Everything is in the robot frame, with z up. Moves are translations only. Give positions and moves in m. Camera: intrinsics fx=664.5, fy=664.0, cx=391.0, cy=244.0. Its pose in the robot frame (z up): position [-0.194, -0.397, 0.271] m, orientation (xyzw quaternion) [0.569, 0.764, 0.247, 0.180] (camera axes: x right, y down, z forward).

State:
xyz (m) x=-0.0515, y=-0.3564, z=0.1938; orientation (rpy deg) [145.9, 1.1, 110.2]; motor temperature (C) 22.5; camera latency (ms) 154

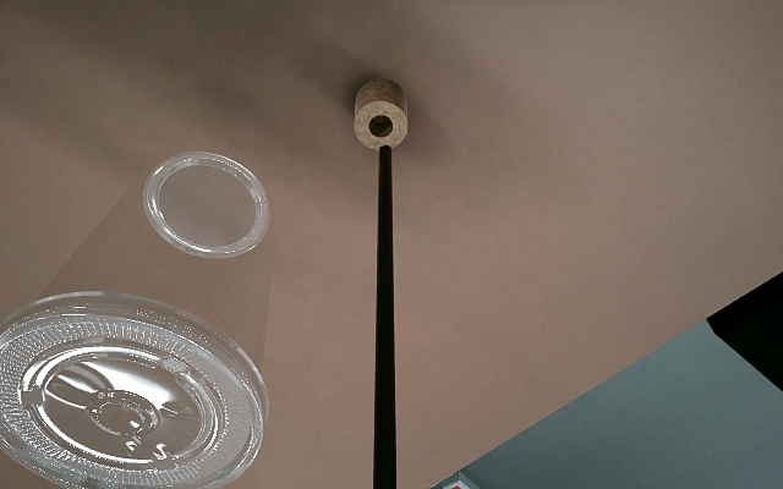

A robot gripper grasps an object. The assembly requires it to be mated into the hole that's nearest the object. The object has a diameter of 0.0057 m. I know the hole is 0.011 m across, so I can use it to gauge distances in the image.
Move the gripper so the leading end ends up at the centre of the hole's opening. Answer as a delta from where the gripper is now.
x=-0.0034, y=-0.0031, z=-0.0153
